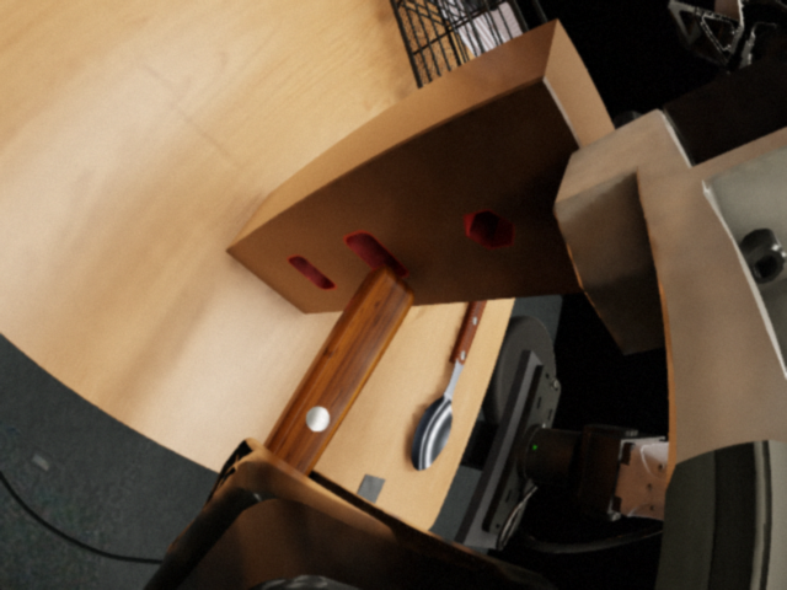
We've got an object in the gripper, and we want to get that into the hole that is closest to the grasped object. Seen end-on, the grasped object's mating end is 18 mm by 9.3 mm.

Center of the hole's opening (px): (376, 256)
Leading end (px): (397, 277)
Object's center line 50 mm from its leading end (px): (321, 401)
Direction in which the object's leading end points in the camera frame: [0.45, -0.75, 0.49]
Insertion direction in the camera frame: [0.40, -0.81, 0.44]
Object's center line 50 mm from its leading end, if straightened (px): (332, 408)
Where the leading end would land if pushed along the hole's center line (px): (400, 272)
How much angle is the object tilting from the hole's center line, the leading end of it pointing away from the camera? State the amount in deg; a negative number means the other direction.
4
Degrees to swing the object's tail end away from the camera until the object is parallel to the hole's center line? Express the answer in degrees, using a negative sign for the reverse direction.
4
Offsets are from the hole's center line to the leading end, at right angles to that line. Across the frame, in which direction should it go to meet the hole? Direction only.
left
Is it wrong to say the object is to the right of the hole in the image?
No
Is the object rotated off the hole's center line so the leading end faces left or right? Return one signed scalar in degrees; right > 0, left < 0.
4
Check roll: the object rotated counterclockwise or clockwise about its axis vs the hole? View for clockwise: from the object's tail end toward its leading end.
Counterclockwise
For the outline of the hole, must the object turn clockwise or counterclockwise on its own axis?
Clockwise
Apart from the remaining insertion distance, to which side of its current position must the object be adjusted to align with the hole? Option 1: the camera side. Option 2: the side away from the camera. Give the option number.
1
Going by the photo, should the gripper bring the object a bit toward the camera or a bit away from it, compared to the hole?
A bit toward the camera, 1.8 mm.
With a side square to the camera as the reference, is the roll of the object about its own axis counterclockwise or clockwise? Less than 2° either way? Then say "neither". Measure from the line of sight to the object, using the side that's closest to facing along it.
Clockwise
